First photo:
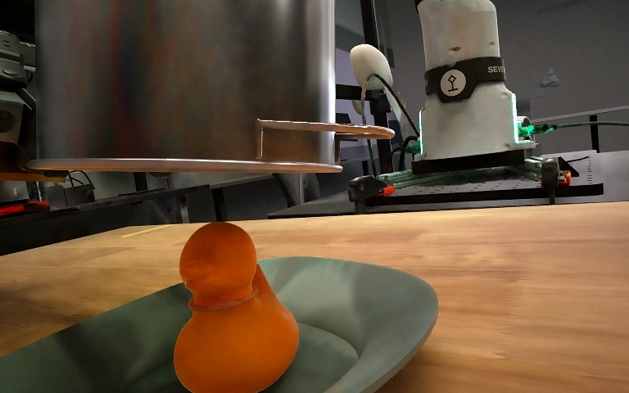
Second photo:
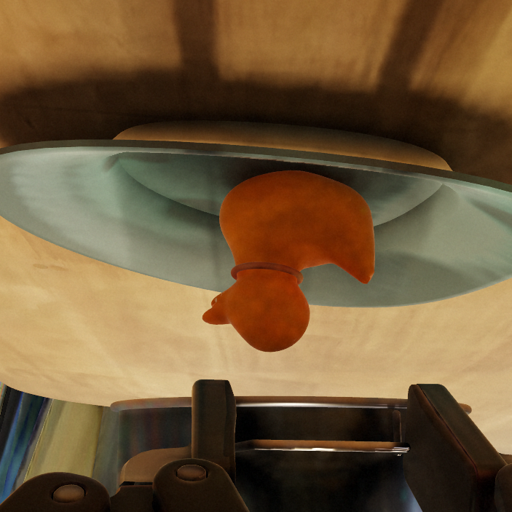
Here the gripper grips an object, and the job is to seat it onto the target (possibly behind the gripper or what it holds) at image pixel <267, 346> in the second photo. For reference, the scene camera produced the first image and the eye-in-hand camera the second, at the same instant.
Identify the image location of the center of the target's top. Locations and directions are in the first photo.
[214, 226]
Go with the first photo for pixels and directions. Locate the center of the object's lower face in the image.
[199, 171]
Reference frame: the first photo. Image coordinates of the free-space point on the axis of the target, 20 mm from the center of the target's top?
[204, 162]
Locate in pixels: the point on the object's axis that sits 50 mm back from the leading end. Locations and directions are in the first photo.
[198, 20]
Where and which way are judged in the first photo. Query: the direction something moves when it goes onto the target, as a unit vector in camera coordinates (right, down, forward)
[0.13, 0.99, 0.09]
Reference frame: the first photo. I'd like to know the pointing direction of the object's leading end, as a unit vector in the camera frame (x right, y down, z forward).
[0.00, 1.00, 0.04]
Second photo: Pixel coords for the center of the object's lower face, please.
[286, 405]
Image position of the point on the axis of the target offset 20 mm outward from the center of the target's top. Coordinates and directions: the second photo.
[260, 415]
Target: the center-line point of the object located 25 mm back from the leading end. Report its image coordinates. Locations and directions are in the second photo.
[288, 502]
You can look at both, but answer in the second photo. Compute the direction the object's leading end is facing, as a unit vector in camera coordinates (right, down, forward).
[0.01, -0.96, 0.28]
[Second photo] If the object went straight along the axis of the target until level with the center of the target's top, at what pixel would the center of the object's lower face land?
[291, 342]
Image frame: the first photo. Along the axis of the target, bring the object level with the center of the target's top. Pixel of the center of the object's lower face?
[207, 223]
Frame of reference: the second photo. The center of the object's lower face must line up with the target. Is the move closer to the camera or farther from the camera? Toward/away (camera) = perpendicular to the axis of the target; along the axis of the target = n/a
Farther
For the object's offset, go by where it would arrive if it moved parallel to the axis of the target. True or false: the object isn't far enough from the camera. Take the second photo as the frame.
True
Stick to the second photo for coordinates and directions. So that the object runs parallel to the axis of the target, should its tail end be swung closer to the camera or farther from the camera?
Closer
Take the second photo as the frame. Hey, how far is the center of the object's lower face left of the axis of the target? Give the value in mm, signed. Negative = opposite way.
-6.8
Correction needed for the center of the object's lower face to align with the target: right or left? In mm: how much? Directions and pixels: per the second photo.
Left, 6.8 mm
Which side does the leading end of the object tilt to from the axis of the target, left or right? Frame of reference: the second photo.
Left
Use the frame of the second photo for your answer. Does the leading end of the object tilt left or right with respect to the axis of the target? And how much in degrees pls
Left, 6 deg
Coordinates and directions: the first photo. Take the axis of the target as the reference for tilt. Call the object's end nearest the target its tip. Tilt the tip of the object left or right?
Right
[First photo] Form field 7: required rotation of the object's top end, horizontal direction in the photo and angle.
Left, 8°
